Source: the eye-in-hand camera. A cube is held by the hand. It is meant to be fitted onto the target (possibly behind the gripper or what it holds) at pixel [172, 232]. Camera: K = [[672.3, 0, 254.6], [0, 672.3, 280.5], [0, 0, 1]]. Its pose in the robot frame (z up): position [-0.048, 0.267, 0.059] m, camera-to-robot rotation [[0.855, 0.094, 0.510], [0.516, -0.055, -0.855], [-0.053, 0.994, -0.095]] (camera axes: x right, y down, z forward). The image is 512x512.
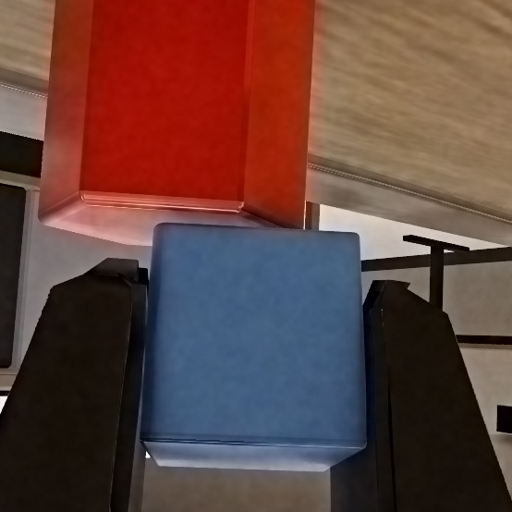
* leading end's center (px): [251, 267]
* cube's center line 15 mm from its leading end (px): [247, 361]
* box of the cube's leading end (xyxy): [152, 219, 360, 303]
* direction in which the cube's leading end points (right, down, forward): [0.03, -0.93, 0.36]
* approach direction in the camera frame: [0.05, -0.99, 0.10]
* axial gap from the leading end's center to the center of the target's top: 5.2 mm
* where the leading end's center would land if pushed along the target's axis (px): [252, 234]
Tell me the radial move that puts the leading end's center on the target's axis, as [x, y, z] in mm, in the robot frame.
[-9.9, -8.4, 0.0]
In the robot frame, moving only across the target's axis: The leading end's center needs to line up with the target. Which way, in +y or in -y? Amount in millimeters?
8.4 mm -y
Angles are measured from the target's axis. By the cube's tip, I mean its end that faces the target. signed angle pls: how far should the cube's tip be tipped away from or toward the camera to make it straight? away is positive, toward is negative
-16°
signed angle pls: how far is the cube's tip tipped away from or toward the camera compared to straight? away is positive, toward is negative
+16°
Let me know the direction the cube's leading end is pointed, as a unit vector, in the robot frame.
[0.12, -0.24, -0.96]
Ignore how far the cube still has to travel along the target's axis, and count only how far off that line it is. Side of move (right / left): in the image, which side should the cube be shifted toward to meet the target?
Left
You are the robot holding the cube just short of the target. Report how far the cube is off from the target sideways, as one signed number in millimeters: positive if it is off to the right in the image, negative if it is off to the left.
+12.6 mm
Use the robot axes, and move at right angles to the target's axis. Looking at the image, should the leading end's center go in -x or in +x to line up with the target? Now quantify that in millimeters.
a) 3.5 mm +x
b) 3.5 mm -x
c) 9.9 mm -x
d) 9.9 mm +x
c
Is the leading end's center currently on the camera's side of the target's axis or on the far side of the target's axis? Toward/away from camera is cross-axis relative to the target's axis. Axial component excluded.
camera's side
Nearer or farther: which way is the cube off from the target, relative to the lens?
Nearer
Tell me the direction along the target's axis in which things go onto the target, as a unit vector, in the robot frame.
[0.00, 0.00, -1.00]
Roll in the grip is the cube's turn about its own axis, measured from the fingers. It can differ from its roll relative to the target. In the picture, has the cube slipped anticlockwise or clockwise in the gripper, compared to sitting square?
anticlockwise
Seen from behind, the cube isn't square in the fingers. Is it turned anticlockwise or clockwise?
anticlockwise
